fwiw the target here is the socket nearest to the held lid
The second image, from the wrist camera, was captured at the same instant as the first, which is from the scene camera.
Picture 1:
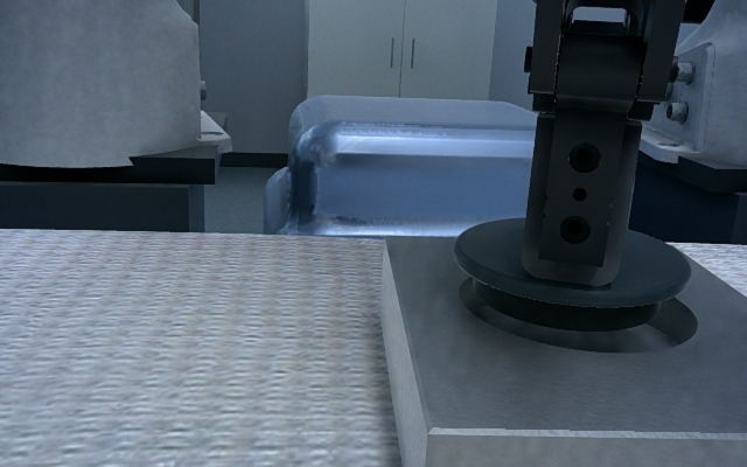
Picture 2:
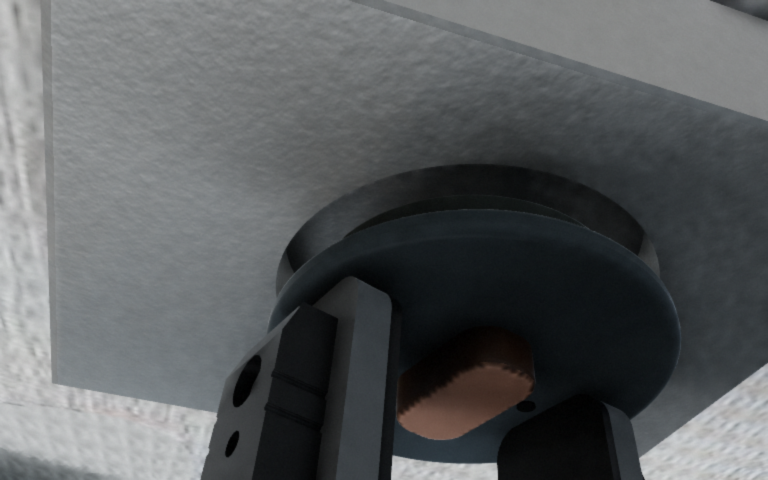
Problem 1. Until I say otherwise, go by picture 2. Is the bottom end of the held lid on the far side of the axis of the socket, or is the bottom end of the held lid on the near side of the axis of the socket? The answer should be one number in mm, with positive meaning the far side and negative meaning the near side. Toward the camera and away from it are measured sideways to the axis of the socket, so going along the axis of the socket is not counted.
-3.9
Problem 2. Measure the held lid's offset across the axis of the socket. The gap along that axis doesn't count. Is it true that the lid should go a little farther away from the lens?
Yes
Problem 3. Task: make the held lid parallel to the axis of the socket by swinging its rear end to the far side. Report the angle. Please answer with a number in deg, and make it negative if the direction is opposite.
+2
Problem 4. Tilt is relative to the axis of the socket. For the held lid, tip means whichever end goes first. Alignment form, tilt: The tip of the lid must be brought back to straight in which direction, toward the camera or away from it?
The tip must be brought back 2° toward the camera.
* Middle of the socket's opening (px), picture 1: [574, 302]
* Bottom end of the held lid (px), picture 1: [563, 293]
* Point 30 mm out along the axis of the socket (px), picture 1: [588, 196]
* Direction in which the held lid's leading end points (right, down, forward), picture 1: [-0.03, 0.95, 0.30]
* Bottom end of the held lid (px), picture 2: [465, 304]
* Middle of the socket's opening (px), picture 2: [463, 303]
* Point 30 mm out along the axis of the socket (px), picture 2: [472, 475]
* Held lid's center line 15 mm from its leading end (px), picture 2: [469, 384]
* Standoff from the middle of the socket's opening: 3.0 mm
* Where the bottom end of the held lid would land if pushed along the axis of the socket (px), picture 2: [464, 289]
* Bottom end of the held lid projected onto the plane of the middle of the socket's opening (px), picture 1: [562, 304]
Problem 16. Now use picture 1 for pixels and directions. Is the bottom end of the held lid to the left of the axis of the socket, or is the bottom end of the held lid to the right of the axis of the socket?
Left
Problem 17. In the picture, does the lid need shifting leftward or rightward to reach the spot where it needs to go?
It needs shifting rightward.
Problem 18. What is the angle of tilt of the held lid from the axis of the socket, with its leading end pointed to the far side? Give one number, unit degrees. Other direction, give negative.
+1
